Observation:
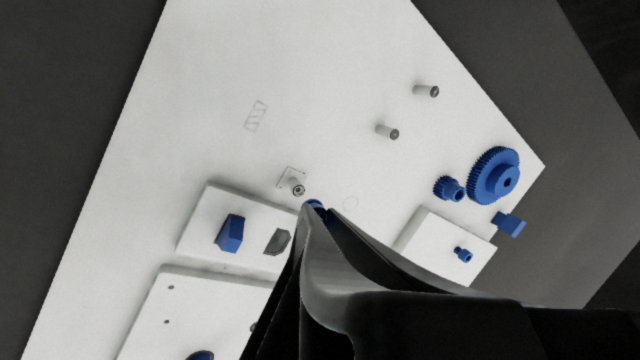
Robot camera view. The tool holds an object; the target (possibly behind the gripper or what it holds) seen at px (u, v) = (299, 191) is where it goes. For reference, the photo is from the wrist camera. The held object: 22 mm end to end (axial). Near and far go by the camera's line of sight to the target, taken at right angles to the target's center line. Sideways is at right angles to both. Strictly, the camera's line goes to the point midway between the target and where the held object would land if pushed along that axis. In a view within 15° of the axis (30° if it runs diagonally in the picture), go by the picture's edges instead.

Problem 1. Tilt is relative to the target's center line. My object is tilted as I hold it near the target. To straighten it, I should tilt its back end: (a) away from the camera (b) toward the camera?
a
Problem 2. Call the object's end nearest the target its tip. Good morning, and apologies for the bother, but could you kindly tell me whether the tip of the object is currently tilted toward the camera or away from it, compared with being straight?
Away
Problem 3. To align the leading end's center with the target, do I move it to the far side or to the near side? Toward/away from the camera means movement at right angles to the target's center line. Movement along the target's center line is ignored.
near side
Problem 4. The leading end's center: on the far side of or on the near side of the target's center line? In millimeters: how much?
6.6 mm to the far side
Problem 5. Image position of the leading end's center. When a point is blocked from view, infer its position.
(311, 209)
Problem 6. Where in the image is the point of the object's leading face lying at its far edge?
(317, 218)
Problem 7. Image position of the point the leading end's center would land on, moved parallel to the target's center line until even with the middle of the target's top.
(303, 198)
